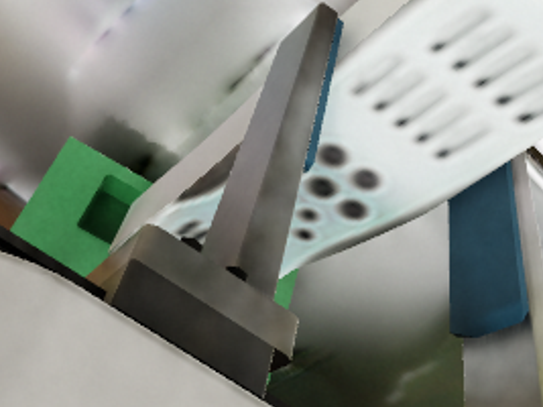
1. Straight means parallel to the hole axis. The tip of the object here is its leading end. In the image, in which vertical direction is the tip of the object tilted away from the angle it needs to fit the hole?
Down
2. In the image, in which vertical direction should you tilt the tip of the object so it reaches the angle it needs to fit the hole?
Up
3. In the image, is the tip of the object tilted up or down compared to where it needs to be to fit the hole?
down
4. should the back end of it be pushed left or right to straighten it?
left
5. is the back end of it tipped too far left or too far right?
right
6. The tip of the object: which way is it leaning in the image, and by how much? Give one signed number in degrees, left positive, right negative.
10°
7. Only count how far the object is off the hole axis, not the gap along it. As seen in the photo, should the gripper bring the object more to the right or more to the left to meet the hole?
It should bring it more to the left.
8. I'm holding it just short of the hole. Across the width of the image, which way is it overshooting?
To the right.
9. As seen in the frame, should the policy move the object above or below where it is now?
Above
